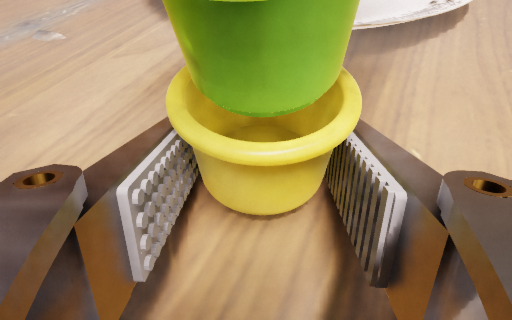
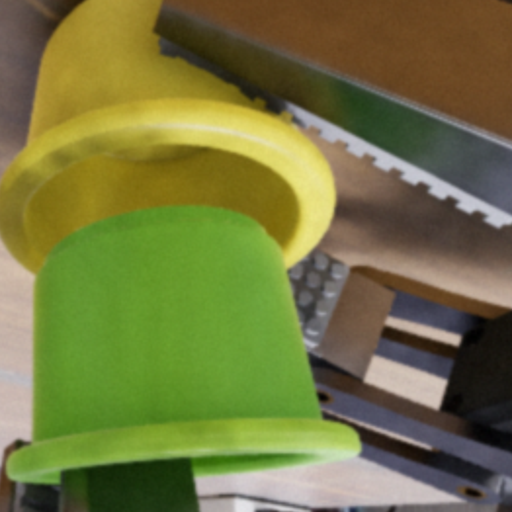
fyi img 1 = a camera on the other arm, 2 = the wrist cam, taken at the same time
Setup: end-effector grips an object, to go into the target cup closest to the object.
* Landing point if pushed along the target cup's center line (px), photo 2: [151, 236]
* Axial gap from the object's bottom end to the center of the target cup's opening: 5 mm
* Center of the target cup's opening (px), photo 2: [155, 238]
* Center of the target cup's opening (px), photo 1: [263, 85]

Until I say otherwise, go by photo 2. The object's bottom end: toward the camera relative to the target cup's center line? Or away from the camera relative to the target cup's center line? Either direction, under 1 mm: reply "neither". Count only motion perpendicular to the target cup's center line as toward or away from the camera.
neither

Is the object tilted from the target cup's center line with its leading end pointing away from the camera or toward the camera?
Toward

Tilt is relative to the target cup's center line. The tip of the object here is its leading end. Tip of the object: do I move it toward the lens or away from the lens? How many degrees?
Away from the lens, 5°
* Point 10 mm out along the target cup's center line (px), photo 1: [264, 51]
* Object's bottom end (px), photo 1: [265, 68]
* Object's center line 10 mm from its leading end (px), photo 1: [263, 35]
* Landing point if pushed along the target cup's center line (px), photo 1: [265, 84]
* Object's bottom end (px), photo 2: [151, 261]
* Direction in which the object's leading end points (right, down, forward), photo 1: [0.06, 0.58, 0.81]
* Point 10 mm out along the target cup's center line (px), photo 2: [154, 291]

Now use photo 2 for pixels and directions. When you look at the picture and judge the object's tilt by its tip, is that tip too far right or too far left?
The tip is too far left.

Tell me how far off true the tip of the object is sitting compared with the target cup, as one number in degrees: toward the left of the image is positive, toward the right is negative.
6°
